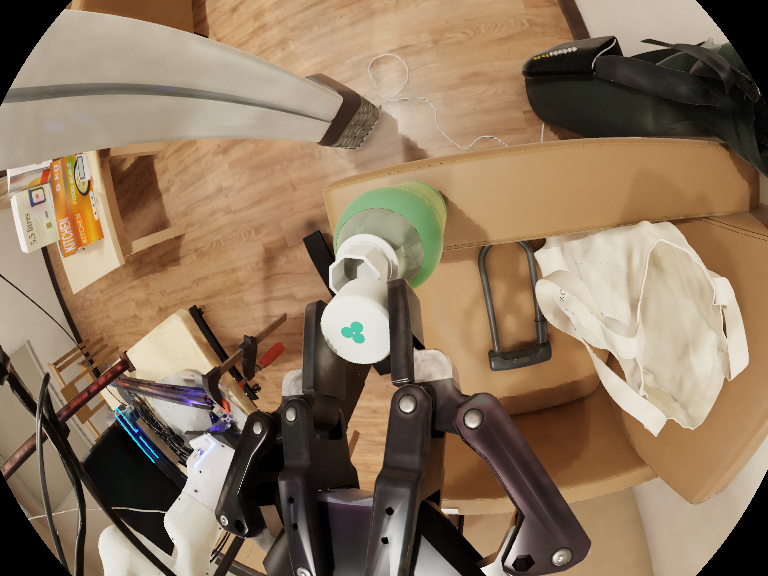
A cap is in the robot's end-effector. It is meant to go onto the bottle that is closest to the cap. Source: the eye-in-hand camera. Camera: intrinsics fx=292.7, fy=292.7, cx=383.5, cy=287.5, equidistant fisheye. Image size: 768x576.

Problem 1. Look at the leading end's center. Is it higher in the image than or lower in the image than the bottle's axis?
lower
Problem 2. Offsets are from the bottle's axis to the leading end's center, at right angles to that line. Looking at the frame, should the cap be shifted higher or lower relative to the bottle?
Higher
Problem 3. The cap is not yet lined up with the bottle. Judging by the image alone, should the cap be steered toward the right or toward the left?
Toward the left
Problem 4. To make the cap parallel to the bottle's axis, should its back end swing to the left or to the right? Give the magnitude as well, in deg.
left, 1°
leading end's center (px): (369, 310)
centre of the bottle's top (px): (353, 280)
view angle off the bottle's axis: 29°
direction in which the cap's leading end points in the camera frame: [0.20, -0.39, 0.90]
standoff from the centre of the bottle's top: 4.6 mm
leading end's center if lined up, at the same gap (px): (349, 284)
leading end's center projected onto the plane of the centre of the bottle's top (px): (372, 305)
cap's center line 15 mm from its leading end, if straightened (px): (358, 328)
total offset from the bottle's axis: 13.8 mm
